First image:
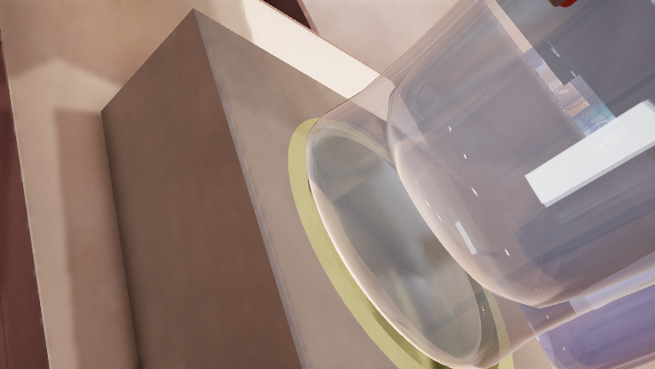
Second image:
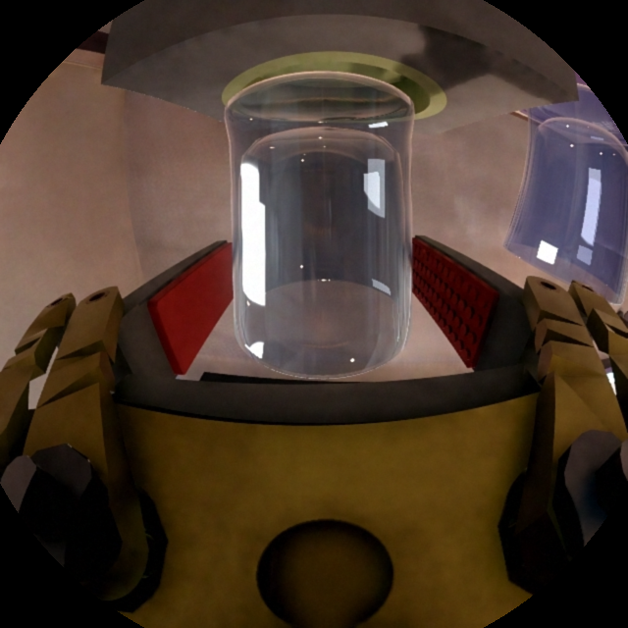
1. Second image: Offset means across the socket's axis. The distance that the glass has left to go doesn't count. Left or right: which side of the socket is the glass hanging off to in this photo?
left

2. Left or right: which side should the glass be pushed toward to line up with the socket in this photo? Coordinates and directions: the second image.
right

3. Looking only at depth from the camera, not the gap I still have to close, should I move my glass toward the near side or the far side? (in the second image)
Toward the far side.
